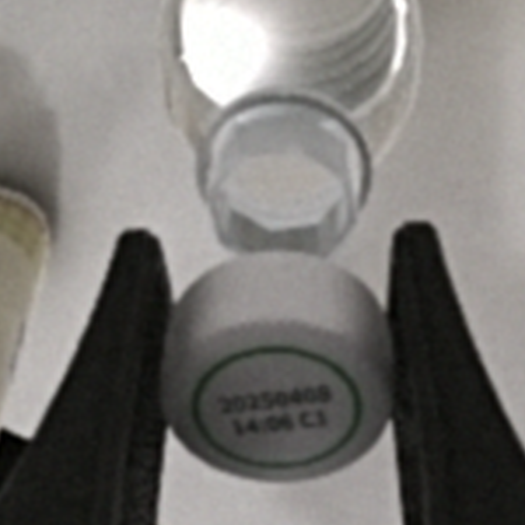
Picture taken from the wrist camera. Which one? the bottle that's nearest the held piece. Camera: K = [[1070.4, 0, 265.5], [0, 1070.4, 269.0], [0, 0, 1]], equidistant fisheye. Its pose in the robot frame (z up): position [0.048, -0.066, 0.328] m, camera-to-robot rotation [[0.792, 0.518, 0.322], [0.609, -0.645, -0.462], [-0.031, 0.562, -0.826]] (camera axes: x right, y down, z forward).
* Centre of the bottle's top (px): (282, 211)
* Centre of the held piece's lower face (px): (278, 339)
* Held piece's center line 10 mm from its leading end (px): (277, 388)
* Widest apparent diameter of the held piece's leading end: 222 px
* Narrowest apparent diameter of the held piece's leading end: 168 px
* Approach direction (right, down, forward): [0.03, -0.56, 0.83]
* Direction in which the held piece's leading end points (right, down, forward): [0.03, -0.60, 0.80]
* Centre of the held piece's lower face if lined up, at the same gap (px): (277, 338)
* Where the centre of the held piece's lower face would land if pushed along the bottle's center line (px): (283, 212)

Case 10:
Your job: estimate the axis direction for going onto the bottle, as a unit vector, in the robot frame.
[0.00, 0.00, -1.00]

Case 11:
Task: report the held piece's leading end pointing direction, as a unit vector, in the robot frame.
[-0.03, 0.04, -1.00]

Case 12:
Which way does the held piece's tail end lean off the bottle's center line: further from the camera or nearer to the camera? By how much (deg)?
3 deg further

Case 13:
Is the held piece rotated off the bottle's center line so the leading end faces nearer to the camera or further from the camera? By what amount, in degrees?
3 deg nearer
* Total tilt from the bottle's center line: 3 deg
